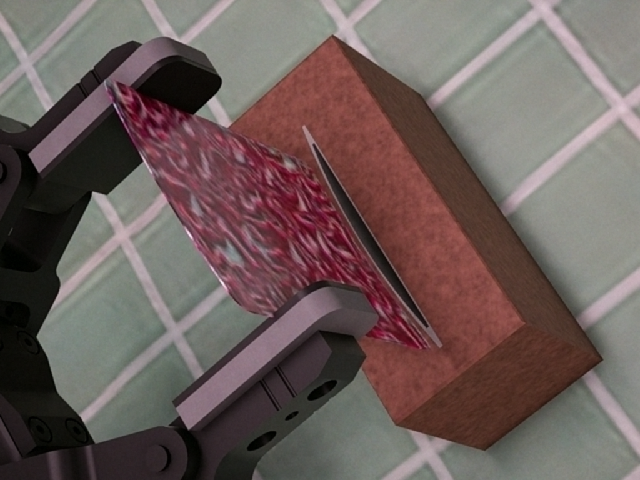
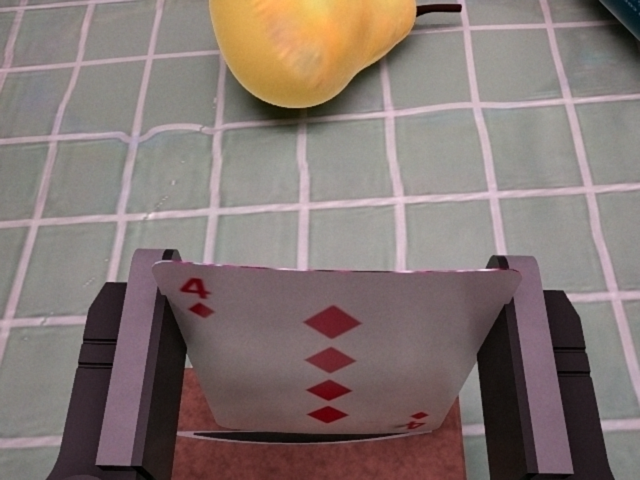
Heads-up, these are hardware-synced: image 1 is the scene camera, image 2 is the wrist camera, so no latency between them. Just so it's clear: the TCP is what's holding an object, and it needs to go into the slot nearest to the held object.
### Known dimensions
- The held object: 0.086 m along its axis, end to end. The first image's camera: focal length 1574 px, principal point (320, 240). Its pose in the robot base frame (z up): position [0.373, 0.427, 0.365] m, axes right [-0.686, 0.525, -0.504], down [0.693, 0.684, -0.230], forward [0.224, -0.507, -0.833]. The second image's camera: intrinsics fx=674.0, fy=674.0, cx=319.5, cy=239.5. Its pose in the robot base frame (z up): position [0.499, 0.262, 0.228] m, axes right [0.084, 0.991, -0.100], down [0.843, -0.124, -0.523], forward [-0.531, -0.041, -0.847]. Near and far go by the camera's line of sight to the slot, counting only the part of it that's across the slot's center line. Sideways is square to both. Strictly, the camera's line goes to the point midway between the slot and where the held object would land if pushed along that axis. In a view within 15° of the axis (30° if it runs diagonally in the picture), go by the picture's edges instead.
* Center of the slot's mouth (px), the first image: (364, 235)
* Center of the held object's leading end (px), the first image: (367, 255)
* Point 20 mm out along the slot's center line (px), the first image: (322, 214)
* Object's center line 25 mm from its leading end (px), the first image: (318, 239)
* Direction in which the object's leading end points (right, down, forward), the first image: [0.45, 0.15, 0.88]
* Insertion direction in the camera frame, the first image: [0.50, 0.23, 0.83]
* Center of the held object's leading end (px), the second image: (328, 431)
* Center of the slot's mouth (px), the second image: (299, 437)
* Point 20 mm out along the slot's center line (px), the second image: (289, 414)
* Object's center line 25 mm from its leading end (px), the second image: (329, 399)
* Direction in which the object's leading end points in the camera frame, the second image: [0.00, 0.52, 0.85]
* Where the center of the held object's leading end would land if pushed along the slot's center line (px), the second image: (330, 437)
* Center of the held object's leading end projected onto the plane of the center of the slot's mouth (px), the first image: (380, 261)
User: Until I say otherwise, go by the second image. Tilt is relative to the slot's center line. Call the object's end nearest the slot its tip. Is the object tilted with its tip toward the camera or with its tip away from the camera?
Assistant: It's tilted 2° with its tip away from the camera.
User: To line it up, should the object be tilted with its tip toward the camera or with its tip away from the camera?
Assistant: Tilt it 2° with its tip toward the camera.
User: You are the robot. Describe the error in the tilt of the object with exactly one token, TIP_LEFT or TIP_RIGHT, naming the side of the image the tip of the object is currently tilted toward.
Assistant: TIP_LEFT
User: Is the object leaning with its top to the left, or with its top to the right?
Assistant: Top to the right
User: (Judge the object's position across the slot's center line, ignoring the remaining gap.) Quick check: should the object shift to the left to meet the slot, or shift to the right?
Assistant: It should shift to the left.
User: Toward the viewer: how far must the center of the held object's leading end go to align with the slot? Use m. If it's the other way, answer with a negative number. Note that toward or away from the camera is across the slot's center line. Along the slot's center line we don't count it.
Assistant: -0.003
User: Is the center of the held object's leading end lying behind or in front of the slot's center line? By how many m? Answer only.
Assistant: 0.003 m in front
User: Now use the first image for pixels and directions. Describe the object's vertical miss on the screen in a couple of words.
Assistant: Too far down
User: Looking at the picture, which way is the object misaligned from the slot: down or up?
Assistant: Down
